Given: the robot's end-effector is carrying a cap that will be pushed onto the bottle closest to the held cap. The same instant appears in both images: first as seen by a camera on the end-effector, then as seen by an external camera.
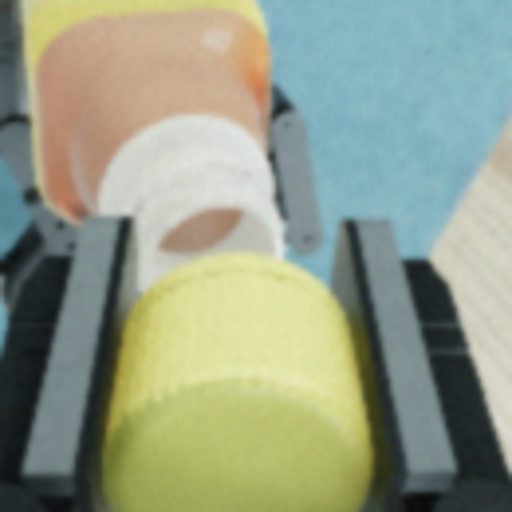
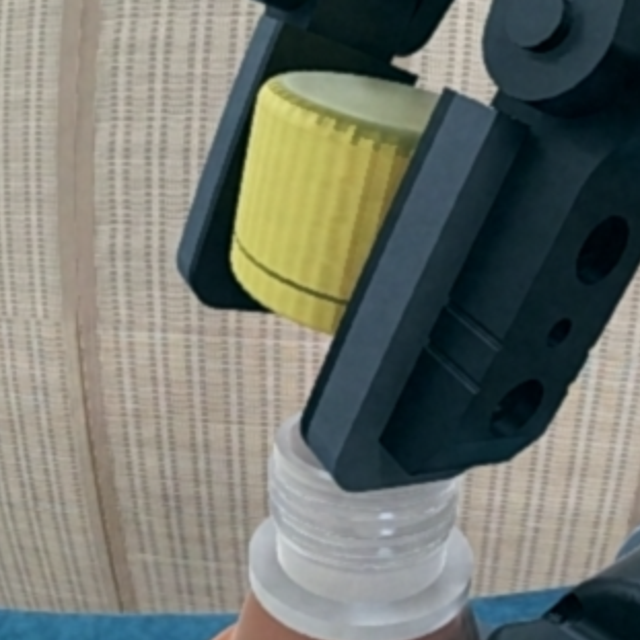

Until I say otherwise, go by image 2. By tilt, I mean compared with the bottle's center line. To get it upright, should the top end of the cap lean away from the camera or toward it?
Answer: away

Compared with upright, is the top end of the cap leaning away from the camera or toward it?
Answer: toward

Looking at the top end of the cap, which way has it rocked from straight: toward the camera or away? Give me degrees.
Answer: Toward the camera, 12°

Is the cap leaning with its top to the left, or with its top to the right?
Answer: Top to the right

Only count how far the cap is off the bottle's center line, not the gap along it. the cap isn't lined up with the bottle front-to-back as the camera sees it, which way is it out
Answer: forward, toward the camera

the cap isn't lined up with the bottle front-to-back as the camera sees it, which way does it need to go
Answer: back, away from the camera

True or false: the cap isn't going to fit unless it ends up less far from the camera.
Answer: False

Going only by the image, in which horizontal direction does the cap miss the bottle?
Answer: Leftward
